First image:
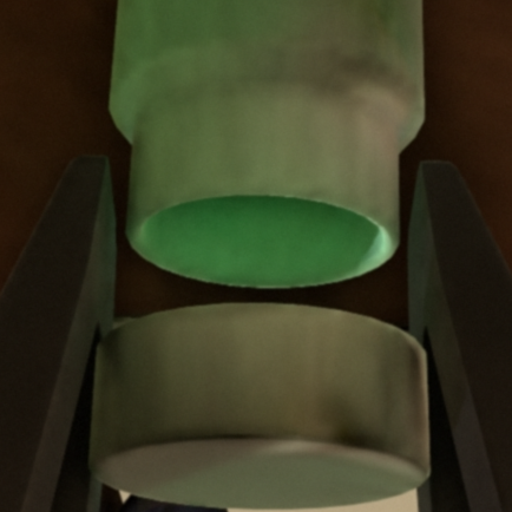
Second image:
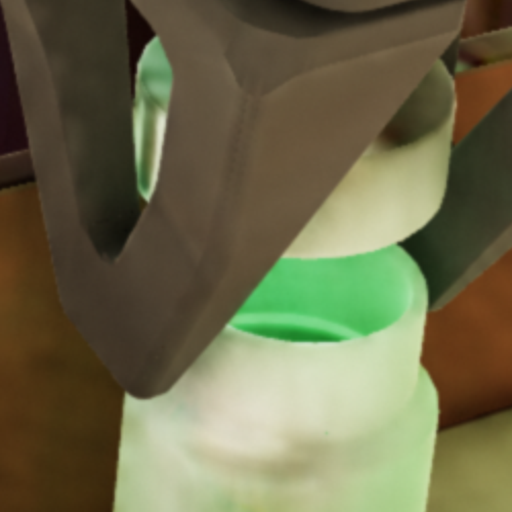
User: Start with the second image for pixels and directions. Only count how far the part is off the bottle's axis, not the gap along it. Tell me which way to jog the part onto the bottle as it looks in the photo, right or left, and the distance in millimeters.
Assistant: Right, 2.0 millimeters

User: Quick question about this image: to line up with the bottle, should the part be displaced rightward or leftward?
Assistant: It should be displaced rightward.

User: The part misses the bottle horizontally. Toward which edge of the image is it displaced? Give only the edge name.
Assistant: left

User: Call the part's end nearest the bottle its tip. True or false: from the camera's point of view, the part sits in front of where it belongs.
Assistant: False

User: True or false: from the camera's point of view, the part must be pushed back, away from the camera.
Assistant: False
